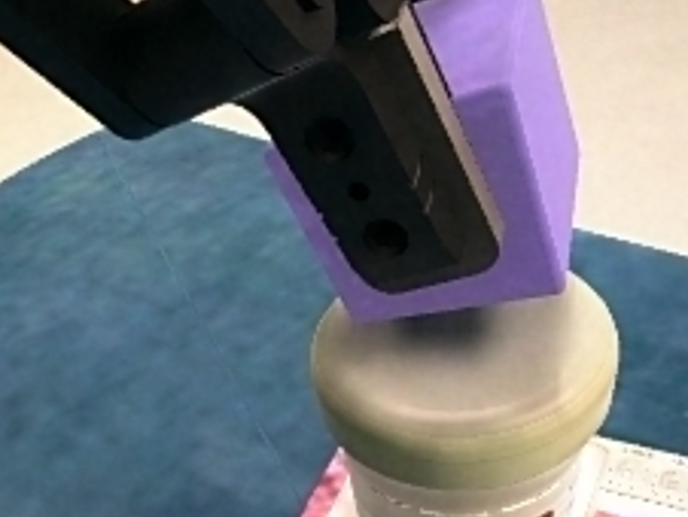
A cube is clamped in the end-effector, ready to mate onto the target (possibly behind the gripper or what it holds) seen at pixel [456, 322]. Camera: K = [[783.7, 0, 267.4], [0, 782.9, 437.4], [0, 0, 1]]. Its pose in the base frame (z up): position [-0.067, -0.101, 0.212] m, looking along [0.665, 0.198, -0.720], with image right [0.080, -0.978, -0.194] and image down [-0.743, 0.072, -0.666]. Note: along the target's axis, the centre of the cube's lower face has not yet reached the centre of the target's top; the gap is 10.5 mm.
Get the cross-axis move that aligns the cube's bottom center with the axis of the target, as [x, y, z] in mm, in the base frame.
[-9.6, 2.9, 0.0]
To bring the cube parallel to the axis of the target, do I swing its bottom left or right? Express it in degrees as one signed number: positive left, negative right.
+15
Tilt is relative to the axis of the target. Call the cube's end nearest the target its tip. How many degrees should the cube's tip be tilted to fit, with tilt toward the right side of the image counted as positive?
-15°
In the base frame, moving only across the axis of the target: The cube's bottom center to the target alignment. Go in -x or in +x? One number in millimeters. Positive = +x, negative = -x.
-9.6
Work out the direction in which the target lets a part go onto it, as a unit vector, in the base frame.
[0.00, 0.00, -1.00]
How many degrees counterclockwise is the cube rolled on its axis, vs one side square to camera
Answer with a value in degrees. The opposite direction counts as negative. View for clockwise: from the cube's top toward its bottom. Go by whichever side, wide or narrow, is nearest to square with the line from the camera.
-19
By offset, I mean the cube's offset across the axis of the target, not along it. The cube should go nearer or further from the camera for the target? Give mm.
Nearer, 9.8 mm.
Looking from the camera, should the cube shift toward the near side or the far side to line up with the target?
Near side
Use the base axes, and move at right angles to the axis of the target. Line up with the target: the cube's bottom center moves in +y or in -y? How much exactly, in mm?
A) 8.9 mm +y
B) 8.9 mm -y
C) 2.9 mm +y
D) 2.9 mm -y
C
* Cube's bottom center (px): (468, 240)
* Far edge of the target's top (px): (455, 242)
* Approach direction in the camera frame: [0.19, 0.67, 0.72]
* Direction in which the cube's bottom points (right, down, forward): [0.45, 0.63, 0.64]
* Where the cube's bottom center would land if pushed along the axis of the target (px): (468, 288)
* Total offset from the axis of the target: 10.0 mm
